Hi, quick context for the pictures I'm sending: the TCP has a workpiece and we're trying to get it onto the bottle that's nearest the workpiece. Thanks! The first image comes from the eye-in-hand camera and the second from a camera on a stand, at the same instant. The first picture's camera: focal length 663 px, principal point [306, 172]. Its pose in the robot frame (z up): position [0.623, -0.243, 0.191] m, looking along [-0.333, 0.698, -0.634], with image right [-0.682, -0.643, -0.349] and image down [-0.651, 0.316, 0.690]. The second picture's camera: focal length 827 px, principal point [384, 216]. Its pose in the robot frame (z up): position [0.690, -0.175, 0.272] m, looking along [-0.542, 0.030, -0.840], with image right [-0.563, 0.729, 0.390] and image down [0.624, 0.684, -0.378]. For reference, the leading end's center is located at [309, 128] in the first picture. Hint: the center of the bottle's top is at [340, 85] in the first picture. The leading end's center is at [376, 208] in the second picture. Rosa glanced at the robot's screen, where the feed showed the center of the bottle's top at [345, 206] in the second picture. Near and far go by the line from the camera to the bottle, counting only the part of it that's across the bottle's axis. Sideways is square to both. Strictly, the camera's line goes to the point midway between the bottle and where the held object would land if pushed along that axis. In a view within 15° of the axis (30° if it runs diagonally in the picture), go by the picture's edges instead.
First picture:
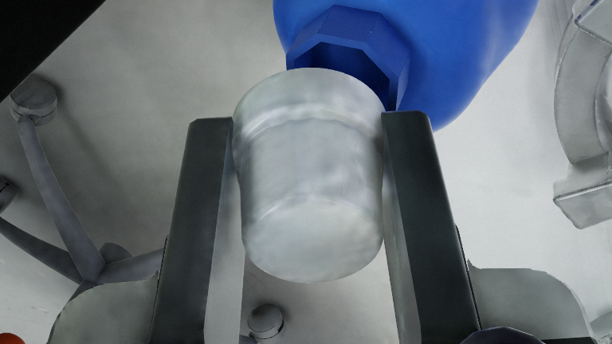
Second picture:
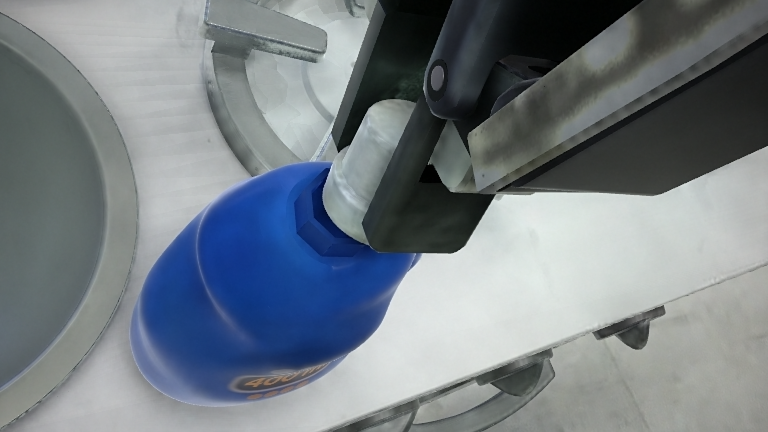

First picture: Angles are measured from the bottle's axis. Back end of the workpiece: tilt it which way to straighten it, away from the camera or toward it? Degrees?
Away from the camera, 8°
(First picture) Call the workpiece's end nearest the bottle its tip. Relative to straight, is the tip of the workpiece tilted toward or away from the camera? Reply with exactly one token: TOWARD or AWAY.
AWAY
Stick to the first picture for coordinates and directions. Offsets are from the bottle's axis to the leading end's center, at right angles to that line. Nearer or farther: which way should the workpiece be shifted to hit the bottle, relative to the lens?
Nearer
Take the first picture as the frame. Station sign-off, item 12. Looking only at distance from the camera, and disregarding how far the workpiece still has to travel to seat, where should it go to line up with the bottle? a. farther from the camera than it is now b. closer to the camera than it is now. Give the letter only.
b
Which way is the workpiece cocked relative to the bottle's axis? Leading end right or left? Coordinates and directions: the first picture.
left
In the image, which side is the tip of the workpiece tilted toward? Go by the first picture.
Left
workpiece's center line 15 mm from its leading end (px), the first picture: [312, 198]
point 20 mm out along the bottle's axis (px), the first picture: [295, 172]
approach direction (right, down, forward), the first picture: [0.35, -0.69, 0.63]
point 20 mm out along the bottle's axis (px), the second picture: [379, 168]
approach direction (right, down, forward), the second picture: [-0.39, 0.38, 0.84]
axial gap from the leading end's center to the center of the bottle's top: 6.3 mm
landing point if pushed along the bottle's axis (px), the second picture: [365, 219]
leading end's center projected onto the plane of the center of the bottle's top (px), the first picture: [322, 103]
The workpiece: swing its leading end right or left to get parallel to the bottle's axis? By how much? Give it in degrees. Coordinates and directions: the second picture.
left, 15°
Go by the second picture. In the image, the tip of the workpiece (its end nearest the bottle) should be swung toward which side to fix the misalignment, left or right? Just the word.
left
